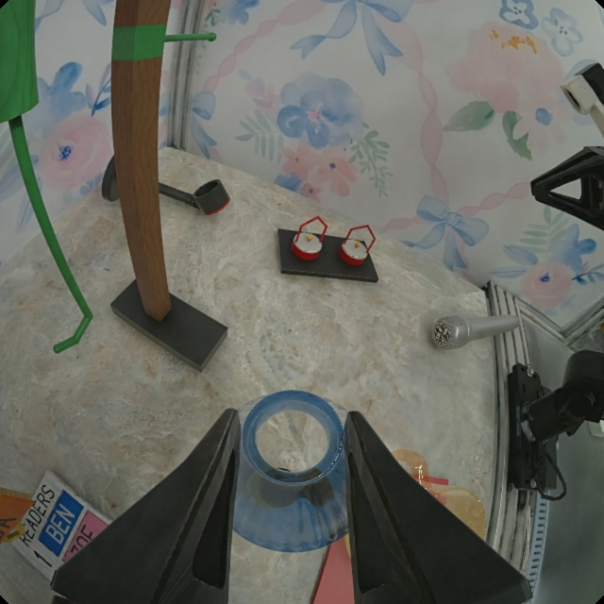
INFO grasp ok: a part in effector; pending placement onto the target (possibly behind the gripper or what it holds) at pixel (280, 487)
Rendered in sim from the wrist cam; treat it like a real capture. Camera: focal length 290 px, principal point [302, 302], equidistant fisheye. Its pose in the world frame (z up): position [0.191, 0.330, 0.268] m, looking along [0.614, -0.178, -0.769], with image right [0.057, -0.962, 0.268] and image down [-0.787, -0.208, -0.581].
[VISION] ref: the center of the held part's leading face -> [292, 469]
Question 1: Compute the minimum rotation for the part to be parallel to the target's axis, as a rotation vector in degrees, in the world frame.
[14, -3, 0]
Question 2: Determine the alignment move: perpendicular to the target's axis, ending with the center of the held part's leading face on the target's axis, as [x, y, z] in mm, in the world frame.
[-10.4, -2.7, 0.0]
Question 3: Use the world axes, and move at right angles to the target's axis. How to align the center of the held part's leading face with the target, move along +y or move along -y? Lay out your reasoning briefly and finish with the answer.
Move right ≈ 2.0 mm, along [0.06, -1.00, 0.00]
Move down in the image ≈ 10.6 mm, along [-1.00, -0.06, 0.00]
y: 2.0 × -1.0 + 10.6 × -0.06 = -2.6 mm
So: -y
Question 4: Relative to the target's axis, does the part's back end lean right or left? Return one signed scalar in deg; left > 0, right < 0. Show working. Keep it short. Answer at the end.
Leading end at [292, 469]
50 mm back along its center line: [292, 452]
If it were straight, that would be at [322, 461]
The difference has a component of 28.4 px left
At about 2.43 px/mm, that's 28.4 / 2.43 = 11.7 mm
Its back end leans asin(11.7 / 50) = 14° that way, so its leading end points right
So: 14
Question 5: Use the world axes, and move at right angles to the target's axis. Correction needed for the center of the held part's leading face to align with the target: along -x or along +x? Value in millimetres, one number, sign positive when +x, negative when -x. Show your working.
Move right ≈ 2.0 mm, along [0.06, -1.00, 0.00]
Move down in the image ≈ 10.6 mm, along [-1.00, -0.06, 0.00]
x: 2.0 × 0.06 + 10.6 × -1.0 = -10.5 mm
So: -10.5
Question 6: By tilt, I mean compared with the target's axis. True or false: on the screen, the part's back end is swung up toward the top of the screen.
True
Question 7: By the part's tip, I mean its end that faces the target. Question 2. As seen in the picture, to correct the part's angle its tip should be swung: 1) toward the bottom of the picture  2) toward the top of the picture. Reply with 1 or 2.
2
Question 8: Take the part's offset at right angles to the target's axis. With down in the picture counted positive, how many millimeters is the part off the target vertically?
-10.6 mm
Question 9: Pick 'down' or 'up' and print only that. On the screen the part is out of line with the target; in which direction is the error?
up
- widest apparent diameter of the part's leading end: 171 px
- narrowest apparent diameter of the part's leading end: 159 px
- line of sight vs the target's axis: 11°
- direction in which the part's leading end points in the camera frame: [-0.03, 0.65, 0.76]
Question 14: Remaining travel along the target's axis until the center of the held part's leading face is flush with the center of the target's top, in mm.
Can't tell exactly when looking along the axis: about 38 to 60 mm. A side view would settle it.
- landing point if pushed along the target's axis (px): [277, 472]
